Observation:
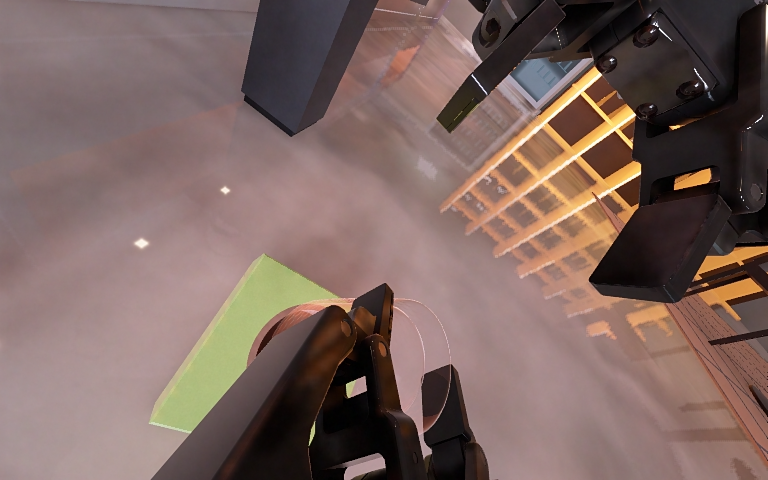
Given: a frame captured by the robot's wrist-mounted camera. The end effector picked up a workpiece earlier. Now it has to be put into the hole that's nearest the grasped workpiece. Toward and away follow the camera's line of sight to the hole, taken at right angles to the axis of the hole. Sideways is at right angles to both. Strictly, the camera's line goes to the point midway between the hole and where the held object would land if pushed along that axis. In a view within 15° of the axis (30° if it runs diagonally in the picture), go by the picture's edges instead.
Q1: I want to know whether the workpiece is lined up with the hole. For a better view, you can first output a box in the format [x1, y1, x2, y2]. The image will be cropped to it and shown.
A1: [200, 180, 500, 480]
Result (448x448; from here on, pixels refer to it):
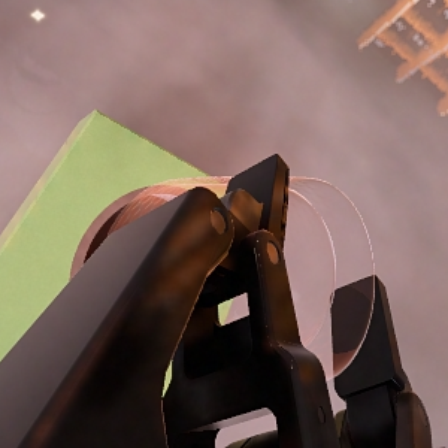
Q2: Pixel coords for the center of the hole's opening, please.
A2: (157, 266)
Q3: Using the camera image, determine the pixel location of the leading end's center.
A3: (179, 259)
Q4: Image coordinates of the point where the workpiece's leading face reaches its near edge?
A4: (107, 232)
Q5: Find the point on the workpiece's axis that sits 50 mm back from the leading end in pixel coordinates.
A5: (241, 265)
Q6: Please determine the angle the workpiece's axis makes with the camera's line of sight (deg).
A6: 30°
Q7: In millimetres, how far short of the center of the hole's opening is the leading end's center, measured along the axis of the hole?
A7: 35 mm
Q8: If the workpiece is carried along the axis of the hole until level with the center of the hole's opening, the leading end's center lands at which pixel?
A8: (153, 251)
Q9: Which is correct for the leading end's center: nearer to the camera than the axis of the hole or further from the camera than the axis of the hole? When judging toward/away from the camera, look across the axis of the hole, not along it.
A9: nearer
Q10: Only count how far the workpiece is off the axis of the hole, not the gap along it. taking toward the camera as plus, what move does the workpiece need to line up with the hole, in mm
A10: -5 mm
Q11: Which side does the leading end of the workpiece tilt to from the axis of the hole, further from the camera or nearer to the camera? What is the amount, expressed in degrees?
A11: nearer, 5°
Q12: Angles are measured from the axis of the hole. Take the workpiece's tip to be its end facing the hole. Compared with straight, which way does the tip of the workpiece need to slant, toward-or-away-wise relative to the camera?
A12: Away from the camera
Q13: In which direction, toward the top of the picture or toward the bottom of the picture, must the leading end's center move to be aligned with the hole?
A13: down
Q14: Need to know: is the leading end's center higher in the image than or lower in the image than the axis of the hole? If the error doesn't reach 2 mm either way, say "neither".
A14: higher
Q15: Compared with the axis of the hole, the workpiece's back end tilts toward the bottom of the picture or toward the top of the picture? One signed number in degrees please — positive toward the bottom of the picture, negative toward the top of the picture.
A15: -6
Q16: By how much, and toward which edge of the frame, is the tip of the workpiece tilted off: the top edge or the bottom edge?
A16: 6° toward the bottom edge
